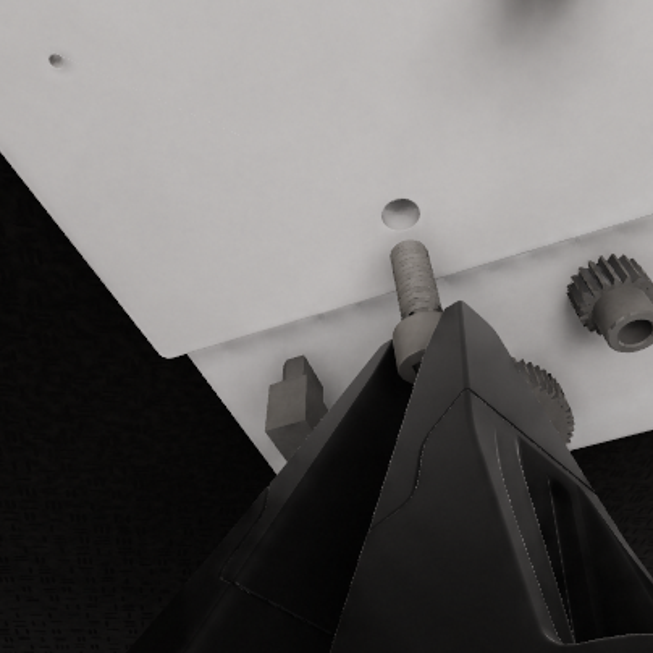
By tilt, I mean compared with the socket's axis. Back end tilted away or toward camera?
away

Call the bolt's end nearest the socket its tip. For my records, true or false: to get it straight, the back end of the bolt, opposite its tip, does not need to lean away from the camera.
True

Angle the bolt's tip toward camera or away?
away
